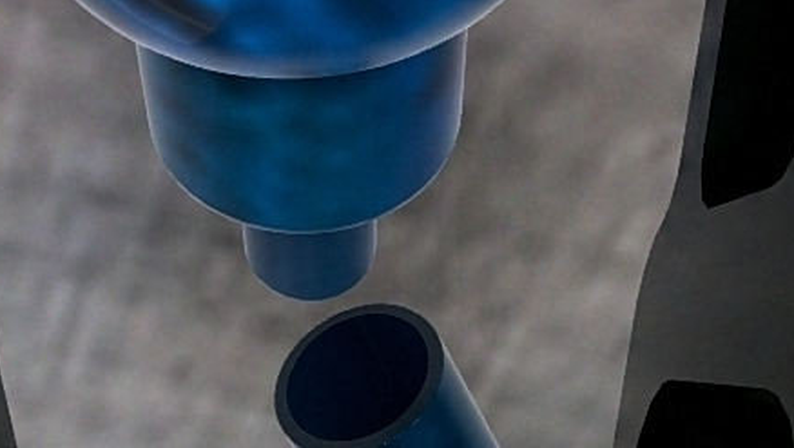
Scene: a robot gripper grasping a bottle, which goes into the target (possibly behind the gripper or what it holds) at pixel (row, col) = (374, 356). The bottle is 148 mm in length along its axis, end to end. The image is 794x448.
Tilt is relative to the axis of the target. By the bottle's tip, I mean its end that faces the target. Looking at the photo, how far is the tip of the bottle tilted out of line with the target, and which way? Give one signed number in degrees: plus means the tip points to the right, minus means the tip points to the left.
-15.3°

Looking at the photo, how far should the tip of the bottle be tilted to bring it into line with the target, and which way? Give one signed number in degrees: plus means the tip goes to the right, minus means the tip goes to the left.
15.3°

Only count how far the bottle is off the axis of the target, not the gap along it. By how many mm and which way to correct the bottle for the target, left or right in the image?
2.3 mm left

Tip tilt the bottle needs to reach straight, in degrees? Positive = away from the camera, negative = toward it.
-18.8°

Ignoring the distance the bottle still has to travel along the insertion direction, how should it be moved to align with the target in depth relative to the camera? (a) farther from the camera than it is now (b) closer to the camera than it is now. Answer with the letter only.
b

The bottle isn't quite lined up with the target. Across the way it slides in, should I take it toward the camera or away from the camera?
toward

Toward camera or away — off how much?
1.3 mm away from the camera.
